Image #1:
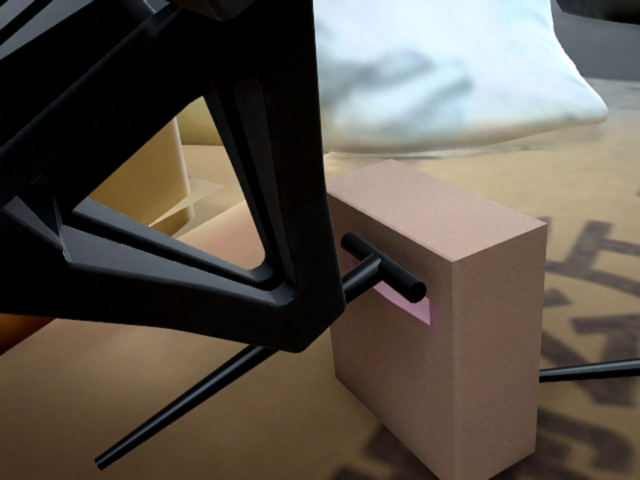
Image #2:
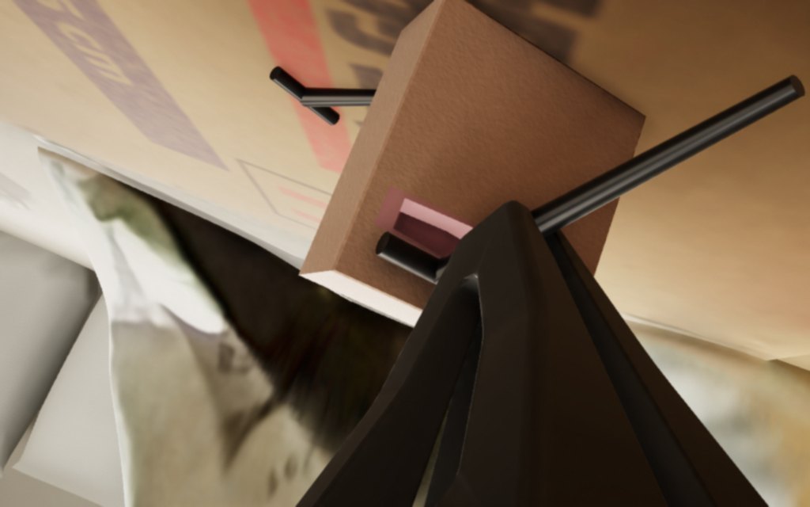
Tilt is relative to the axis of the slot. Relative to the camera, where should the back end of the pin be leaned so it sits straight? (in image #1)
Toward the camera
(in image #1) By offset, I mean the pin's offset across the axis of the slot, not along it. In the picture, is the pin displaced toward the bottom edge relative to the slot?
No
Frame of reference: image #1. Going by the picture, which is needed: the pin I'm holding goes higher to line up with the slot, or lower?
lower
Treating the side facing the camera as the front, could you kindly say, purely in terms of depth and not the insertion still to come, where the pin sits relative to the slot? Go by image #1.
In front of it
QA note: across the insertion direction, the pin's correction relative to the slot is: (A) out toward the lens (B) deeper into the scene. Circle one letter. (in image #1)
B
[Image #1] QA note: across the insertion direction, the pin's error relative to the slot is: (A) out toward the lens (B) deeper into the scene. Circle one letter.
A
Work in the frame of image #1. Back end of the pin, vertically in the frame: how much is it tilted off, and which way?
14°, down
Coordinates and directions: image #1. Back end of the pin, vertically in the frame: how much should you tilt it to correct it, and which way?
14°, up
